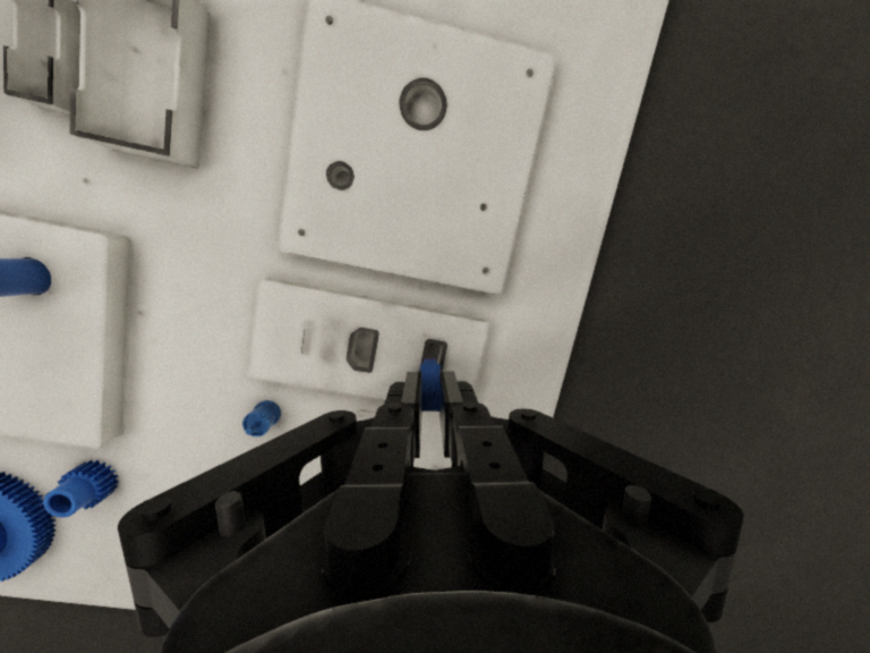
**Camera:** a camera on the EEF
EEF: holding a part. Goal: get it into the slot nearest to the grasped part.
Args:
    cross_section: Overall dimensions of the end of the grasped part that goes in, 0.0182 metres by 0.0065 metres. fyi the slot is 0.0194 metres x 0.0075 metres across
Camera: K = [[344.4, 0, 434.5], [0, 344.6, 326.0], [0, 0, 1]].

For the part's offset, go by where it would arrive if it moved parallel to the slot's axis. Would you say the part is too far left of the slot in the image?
Yes
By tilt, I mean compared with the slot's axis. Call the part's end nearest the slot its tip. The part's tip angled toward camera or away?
toward
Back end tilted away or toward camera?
away
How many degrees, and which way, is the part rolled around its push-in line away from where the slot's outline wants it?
11° counterclockwise.
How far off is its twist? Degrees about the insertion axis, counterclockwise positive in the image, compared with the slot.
+11
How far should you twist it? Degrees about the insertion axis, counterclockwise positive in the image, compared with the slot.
-11
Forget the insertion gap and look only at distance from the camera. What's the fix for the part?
Move it toward the camera.
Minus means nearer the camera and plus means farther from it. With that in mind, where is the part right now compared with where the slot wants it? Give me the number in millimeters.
+5.3 mm
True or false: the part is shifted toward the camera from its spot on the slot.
False
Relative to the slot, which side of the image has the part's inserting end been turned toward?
Right
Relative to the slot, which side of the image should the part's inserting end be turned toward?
Left
